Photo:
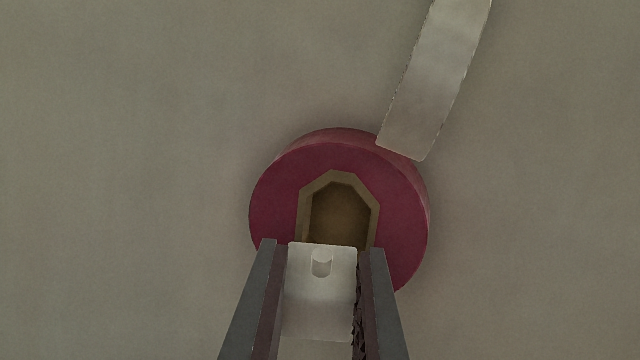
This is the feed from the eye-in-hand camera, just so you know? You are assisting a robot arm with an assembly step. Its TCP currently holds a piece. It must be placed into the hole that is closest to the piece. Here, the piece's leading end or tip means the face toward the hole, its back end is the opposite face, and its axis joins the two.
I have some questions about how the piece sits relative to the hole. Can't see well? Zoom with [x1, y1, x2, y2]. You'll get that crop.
[190, 140, 400, 350]
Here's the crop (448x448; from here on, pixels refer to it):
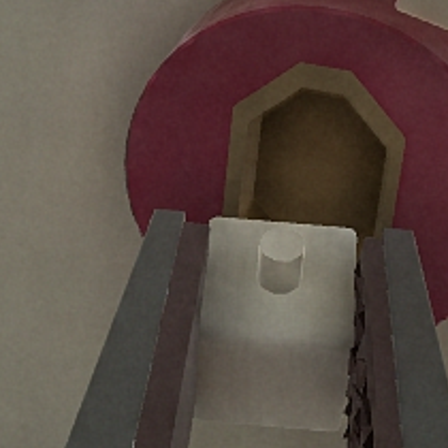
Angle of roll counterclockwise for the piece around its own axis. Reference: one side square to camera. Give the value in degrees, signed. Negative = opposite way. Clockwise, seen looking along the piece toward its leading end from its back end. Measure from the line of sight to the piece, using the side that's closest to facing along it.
-0.7
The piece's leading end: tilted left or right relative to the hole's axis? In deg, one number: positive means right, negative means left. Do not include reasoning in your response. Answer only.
-13.9
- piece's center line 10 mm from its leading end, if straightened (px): (261, 310)
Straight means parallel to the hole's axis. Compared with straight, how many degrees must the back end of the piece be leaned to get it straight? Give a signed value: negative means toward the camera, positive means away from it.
-16.4°
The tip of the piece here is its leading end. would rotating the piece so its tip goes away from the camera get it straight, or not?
yes
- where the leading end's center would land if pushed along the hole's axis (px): (310, 190)
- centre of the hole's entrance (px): (309, 191)
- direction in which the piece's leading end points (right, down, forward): [0.06, -0.67, 0.74]
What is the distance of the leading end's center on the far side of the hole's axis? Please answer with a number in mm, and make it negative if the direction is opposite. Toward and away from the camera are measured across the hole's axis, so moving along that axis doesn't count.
0
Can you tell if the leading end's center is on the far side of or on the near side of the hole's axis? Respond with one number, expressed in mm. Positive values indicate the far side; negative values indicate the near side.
0
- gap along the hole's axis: 20 mm
